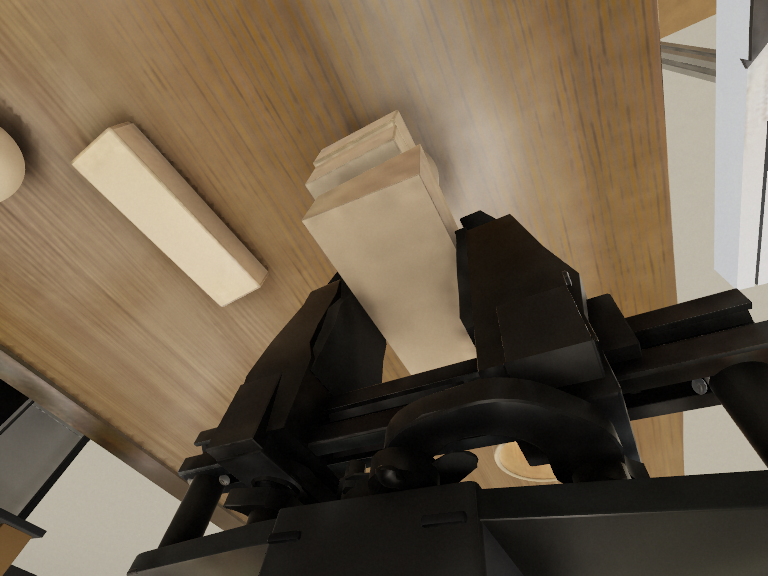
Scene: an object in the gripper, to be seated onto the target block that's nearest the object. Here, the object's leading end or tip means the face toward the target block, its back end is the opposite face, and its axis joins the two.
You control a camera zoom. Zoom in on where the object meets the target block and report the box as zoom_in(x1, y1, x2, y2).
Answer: zoom_in(170, 0, 600, 430)
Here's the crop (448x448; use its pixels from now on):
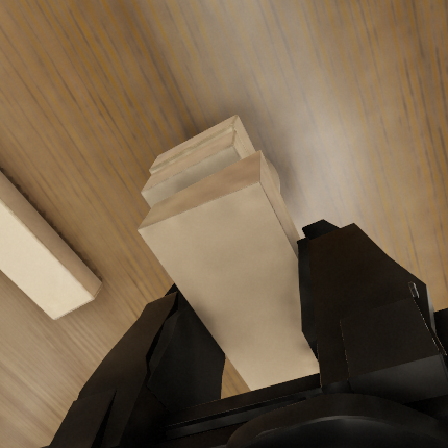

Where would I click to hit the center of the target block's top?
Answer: [236, 257]

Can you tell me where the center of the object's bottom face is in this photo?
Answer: [260, 279]

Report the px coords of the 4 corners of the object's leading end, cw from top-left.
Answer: [153, 203], [260, 149], [349, 342], [260, 368]

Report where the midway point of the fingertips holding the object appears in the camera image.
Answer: [258, 284]

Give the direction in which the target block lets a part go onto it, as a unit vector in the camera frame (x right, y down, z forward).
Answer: [0.11, -0.59, 0.80]

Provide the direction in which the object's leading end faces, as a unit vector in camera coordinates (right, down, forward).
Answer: [0.11, -0.58, 0.81]

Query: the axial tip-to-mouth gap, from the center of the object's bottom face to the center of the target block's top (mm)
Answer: 15.6 mm

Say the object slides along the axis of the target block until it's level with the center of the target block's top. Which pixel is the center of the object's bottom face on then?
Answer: [262, 250]

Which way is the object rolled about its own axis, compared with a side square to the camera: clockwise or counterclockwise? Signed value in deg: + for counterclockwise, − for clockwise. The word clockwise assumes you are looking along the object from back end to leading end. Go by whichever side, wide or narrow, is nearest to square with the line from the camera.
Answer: 28

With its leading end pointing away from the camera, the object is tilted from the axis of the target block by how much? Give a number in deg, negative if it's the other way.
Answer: 1

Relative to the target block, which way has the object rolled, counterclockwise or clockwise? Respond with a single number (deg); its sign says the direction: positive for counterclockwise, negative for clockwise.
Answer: -1

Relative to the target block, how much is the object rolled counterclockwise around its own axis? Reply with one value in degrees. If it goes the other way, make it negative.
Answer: -1

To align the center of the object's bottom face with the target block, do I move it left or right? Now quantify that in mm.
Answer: left, 7.4 mm

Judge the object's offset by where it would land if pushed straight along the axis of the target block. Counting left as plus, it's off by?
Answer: -7.4 mm

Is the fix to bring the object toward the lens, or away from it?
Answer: Away from the lens, 3.3 mm.

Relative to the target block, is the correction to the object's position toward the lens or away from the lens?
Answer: Away from the lens
